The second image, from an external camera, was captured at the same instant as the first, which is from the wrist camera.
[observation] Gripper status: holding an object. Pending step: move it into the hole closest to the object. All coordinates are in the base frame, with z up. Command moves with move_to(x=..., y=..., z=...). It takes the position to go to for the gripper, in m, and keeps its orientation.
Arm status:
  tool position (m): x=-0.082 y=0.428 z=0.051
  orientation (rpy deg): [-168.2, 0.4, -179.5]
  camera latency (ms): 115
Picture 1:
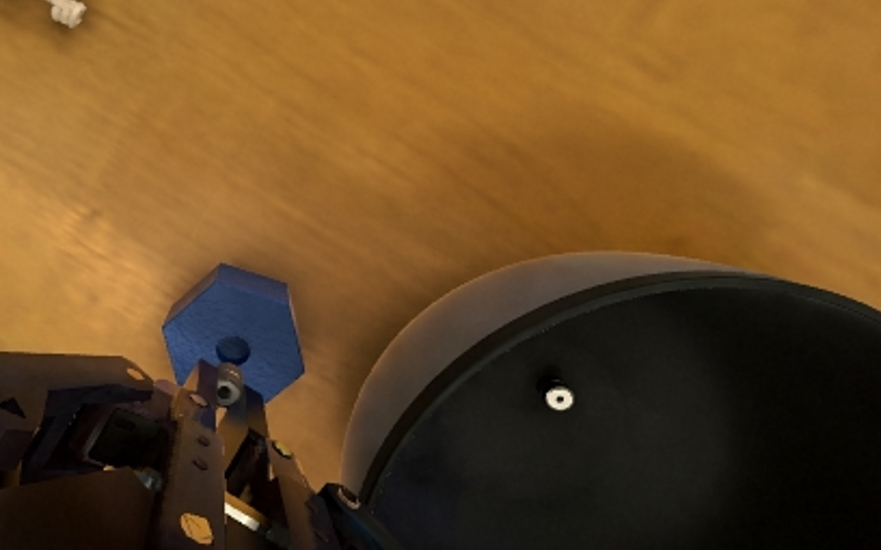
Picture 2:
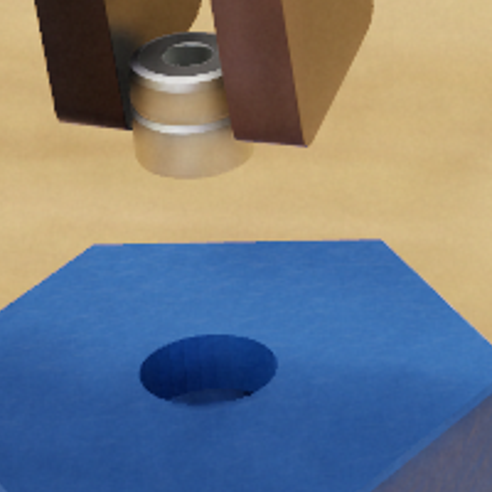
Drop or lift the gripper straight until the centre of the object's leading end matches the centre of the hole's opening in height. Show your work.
Now at x=-0.082 y=0.428 z=0.051
Move by x=0.000 y=0.000 z=-0.025
x: -0.082 + 0.000 = -0.082
y: 0.428 + 0.000 = 0.428
z: 0.051 - 0.025 = 0.026
=> move_to(x=-0.082, y=0.428, z=0.026)
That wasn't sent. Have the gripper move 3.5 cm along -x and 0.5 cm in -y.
move_to(x=-0.117, y=0.423, z=0.051)
